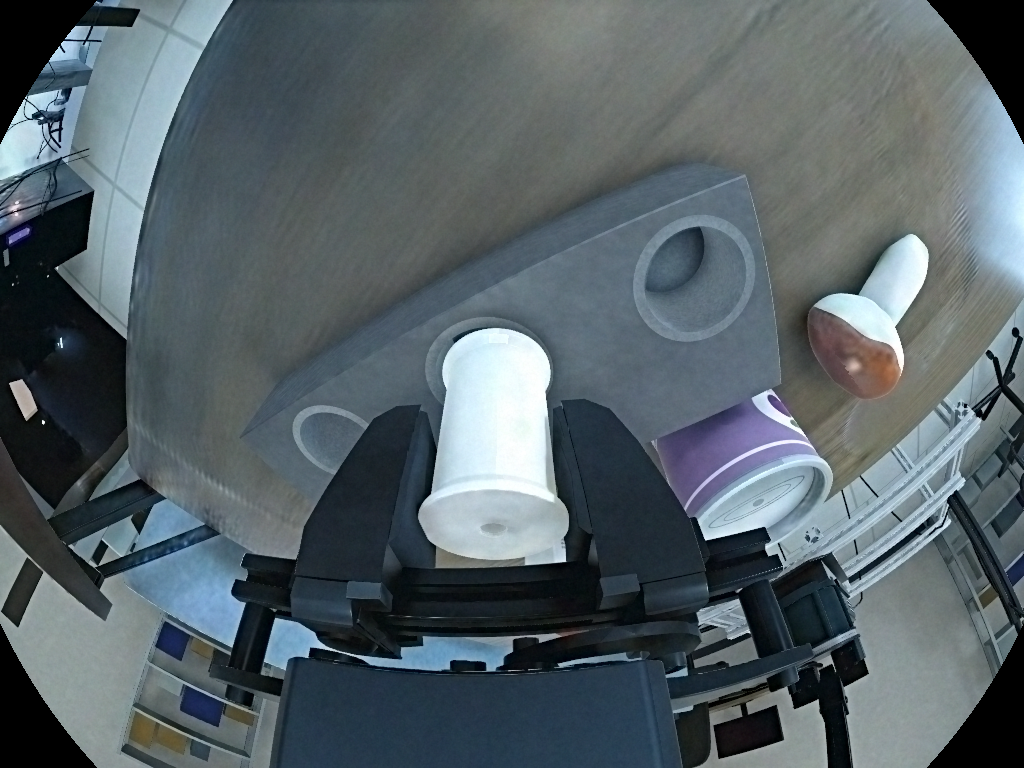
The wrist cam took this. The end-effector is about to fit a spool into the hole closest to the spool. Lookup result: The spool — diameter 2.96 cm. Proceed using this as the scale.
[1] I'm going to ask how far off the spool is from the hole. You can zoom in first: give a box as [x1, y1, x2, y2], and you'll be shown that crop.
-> [330, 260, 660, 590]
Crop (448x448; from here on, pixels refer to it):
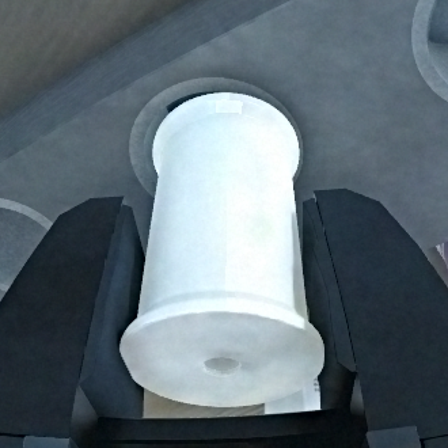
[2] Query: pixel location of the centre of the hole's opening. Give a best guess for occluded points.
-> (215, 156)
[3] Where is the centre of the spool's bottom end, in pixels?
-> (225, 153)
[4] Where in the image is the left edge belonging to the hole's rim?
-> (143, 150)
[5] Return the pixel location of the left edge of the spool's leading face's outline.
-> (153, 148)
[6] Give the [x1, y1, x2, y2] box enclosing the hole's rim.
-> [143, 91, 288, 211]
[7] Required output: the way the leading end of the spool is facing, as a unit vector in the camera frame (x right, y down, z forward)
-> [-0.02, -0.65, 0.76]
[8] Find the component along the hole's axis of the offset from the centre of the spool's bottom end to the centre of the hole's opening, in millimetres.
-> 3.0 mm
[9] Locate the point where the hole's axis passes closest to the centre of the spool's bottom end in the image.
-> (214, 164)
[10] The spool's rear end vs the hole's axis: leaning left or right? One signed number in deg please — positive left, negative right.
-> -2
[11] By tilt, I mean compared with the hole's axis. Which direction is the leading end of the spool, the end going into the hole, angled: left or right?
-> left
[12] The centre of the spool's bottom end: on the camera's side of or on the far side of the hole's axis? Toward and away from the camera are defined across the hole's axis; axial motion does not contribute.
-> camera's side
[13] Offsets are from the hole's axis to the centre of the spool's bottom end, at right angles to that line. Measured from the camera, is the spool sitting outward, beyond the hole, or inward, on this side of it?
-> Inward
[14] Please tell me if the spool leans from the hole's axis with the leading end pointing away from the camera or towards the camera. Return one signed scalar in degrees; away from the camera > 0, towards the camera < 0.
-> -5
